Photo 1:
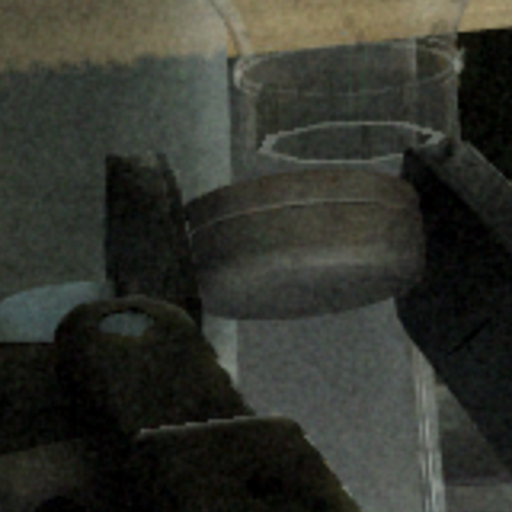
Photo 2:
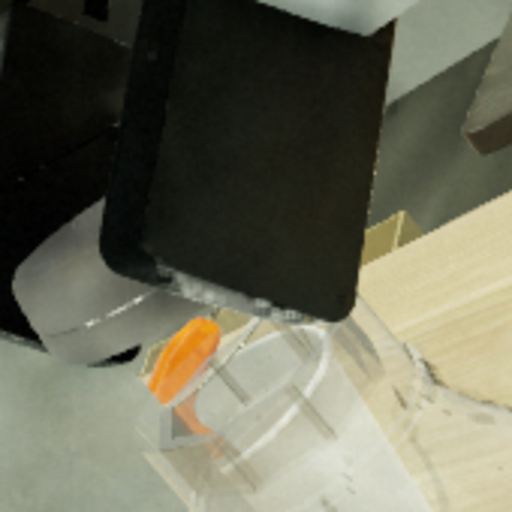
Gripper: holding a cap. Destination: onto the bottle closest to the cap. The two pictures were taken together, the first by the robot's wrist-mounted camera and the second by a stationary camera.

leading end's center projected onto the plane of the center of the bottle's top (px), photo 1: (290, 134)
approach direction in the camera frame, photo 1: [-0.01, -0.97, 0.22]
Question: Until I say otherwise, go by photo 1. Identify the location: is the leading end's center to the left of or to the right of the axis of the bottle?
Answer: left
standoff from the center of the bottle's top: 8 mm
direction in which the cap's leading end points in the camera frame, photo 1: [-0.08, -0.94, 0.33]
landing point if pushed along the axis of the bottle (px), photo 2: (223, 351)
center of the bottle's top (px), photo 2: (245, 370)
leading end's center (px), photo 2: (170, 289)
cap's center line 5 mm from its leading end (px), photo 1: (299, 252)
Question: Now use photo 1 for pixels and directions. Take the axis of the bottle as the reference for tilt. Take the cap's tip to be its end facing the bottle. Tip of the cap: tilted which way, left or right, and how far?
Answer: 5° to the left
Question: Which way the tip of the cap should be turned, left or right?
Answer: It should be turned to the right.
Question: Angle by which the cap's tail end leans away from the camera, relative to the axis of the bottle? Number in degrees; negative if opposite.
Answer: -6
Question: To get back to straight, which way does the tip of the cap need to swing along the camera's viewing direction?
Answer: Toward the camera
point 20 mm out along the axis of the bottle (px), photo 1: (358, 322)
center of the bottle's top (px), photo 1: (349, 143)
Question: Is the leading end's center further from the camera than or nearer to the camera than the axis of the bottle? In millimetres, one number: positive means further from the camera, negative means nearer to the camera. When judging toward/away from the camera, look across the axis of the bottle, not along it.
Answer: -6
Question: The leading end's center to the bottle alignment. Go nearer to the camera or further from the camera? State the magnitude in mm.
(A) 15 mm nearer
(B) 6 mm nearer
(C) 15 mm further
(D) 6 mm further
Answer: D
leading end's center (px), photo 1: (293, 208)
